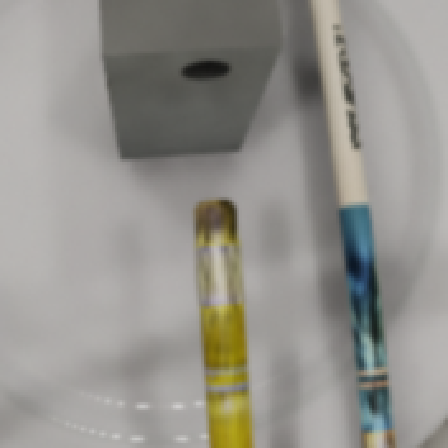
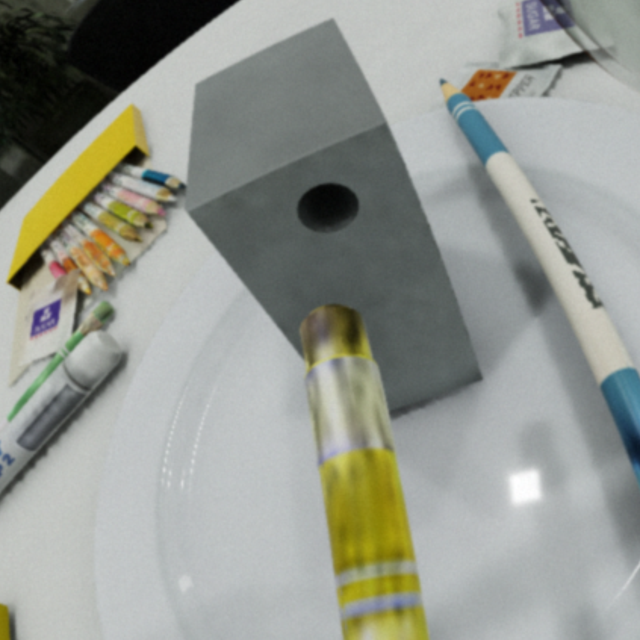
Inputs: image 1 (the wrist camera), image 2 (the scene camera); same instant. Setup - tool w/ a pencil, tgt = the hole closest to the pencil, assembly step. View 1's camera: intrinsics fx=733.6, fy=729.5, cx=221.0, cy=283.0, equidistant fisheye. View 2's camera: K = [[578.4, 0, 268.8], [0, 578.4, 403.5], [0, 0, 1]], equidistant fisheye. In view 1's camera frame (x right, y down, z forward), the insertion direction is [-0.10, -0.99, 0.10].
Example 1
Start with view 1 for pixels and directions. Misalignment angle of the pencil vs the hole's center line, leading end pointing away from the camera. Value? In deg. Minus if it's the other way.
-6
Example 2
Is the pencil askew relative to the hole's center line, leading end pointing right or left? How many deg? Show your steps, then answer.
Leading end at (214, 201)
30 mm back along its center line: (227, 383)
If it were straight, that would be at (232, 385)
The difference has a component of 4.9 px left
At about 6.18 px/mm, that's 4.9 / 6.18 = 0.8 mm
Its back end leans asin(0.8 / 30) = 2° that way, so its leading end points right
Answer: Right, 2°
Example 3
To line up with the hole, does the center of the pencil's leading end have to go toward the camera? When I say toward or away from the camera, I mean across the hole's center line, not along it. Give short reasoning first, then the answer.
View 1: leading end at (214, 201), hole at (205, 70)
View 2: leading end at (330, 319), hole at (328, 208)
Let g be the gap along the axis, d the offset away from view 1's camera, and s the offset to the right in view 1
s ≈ -0.7 mm
In view 1 it looks 21.5 mm out along the axis: 0.93 g + 0.38 d = 21.5
In view 2 it looks 11.5 mm out along the axis: 0.6 g + 0.75 d - 0.25 s = 11.5
Solving: g = 25.2 mm, d = -5.0 mm
Answer: No
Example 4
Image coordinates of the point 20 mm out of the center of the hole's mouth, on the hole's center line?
(216, 177)
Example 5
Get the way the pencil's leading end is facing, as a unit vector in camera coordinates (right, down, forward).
[-0.07, -1.00, -0.02]
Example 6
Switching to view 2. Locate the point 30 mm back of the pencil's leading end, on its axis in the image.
(381, 606)
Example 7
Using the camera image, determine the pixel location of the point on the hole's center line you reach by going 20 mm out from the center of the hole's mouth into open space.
(350, 308)
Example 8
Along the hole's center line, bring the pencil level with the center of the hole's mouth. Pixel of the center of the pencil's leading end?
(304, 185)
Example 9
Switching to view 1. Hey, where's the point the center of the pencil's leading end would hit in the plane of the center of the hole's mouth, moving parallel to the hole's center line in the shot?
(200, 59)
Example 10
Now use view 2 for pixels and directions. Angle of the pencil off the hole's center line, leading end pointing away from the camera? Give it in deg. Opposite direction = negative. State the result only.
-7
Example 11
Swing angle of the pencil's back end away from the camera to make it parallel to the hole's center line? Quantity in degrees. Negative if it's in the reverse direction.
-7
